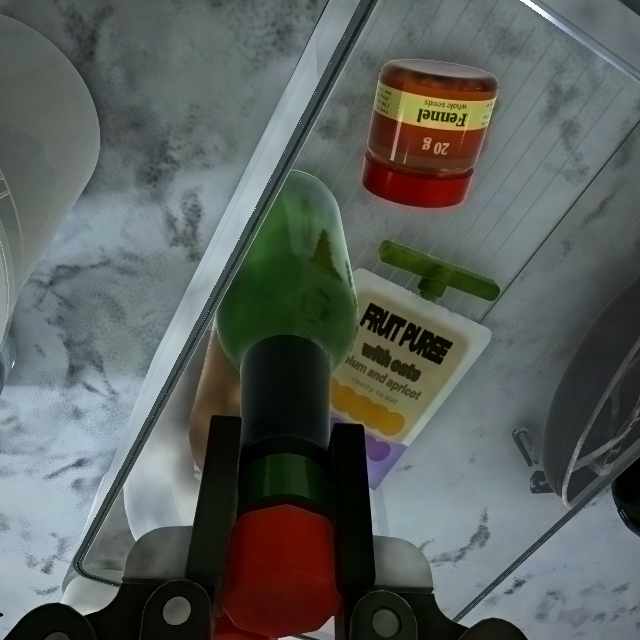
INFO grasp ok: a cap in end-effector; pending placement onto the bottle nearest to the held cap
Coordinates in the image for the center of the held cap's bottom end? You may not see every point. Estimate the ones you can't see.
[282, 542]

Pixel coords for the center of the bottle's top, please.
[284, 526]

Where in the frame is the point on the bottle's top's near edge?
[284, 493]

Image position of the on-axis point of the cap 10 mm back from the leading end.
[281, 585]

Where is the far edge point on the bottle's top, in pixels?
[283, 556]

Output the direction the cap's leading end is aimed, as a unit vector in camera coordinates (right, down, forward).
[-0.03, -0.54, 0.84]

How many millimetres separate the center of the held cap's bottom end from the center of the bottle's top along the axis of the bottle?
2.9 mm

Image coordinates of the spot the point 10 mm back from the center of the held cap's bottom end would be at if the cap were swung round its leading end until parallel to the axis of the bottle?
[281, 584]

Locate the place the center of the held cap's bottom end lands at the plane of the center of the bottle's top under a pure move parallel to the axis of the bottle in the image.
[282, 531]

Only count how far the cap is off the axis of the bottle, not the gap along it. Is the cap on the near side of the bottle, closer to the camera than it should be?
No

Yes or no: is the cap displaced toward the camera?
No
